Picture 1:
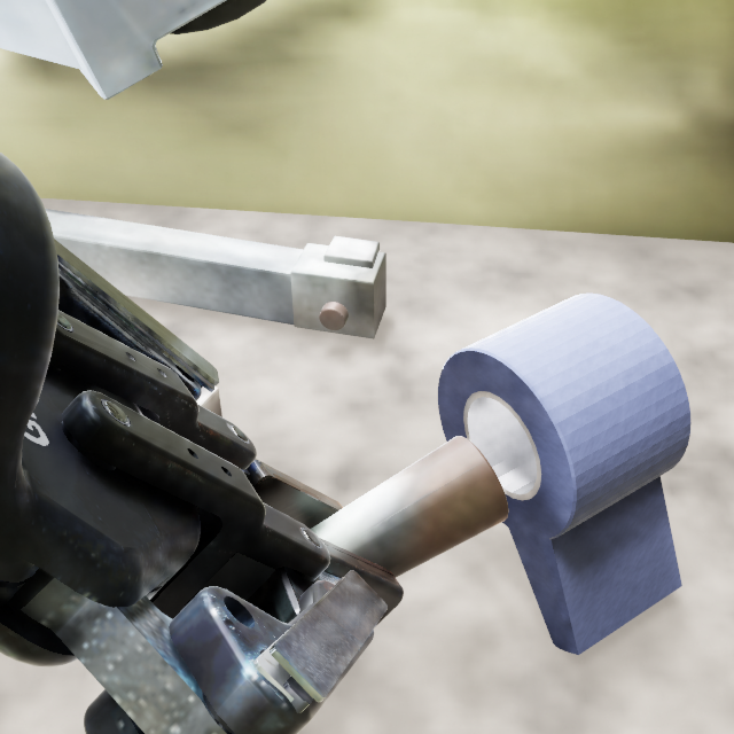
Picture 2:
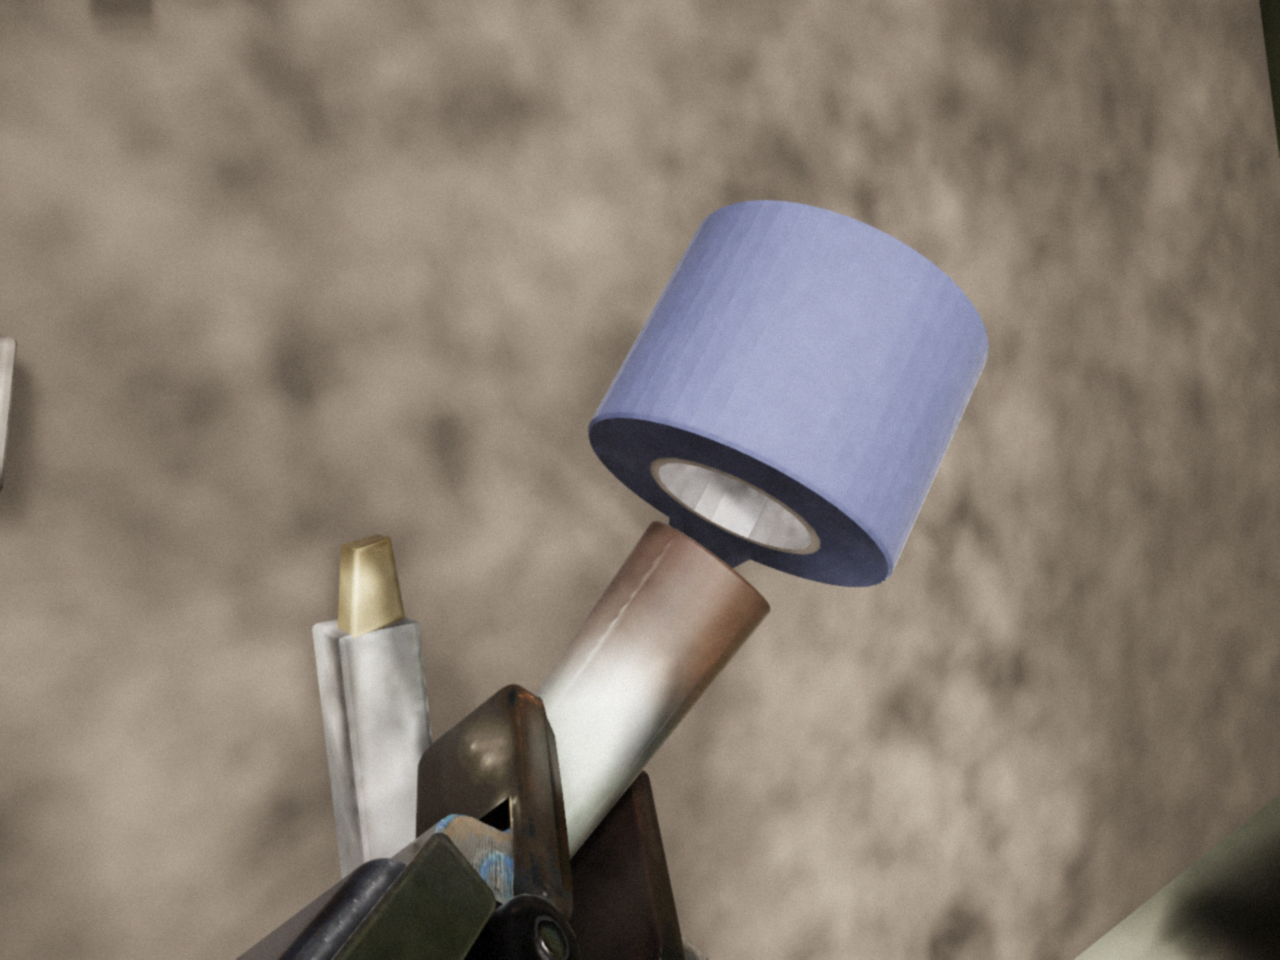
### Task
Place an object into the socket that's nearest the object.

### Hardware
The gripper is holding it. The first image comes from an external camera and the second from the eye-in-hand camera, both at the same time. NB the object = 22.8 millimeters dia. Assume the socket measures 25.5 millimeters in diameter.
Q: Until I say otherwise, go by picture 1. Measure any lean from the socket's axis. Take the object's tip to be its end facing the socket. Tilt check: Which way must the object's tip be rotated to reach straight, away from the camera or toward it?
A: The tip must be rotated 12° away from the camera.
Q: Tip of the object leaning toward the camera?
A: Yes
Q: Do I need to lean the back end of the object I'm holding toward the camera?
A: Yes.
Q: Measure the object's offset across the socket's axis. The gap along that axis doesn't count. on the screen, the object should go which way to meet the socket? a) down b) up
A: b
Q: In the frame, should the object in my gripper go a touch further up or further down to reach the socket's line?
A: up
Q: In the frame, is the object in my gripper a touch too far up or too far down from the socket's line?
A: down
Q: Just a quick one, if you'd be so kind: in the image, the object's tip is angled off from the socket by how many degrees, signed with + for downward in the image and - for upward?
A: -2°
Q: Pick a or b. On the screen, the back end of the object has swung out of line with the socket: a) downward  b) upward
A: a
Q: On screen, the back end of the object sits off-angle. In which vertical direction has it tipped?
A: Down
